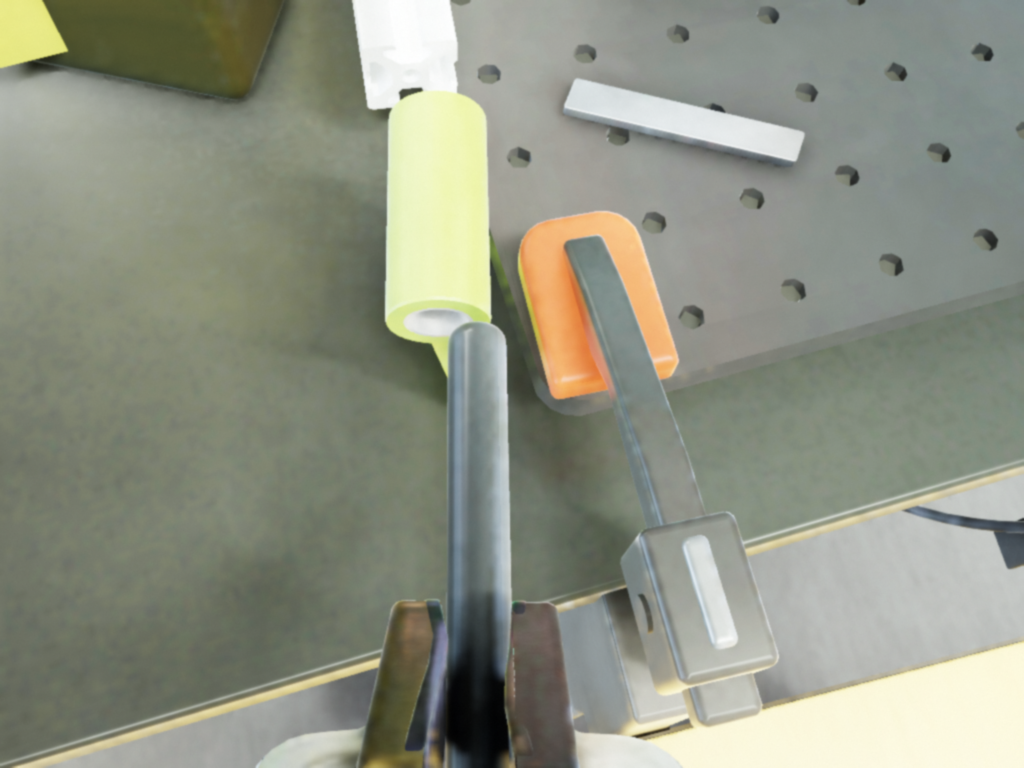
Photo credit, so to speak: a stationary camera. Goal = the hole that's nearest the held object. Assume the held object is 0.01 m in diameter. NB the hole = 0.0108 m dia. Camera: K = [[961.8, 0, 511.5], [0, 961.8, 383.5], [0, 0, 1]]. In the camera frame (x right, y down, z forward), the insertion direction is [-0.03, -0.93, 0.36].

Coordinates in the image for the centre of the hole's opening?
(438, 322)

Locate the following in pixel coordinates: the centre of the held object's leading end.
(476, 328)

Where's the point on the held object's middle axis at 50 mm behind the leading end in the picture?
(478, 622)

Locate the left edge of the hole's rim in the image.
(407, 323)

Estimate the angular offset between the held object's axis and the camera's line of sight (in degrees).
64°

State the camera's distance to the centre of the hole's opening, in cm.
17.1 cm

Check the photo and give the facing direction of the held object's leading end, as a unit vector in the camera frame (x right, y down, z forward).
[-0.02, -0.92, 0.39]

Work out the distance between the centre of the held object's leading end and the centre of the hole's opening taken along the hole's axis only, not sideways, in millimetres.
2.8 mm

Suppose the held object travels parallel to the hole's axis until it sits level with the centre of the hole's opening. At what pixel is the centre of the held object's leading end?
(476, 313)

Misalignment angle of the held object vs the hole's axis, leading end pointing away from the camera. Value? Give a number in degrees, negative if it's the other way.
2

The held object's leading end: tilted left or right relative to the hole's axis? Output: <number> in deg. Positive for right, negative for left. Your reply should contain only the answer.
1

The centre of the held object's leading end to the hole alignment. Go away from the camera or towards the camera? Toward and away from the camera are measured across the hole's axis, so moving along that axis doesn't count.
away

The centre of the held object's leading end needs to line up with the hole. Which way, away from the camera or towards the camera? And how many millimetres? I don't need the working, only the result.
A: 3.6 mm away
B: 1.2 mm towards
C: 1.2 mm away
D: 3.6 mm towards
A
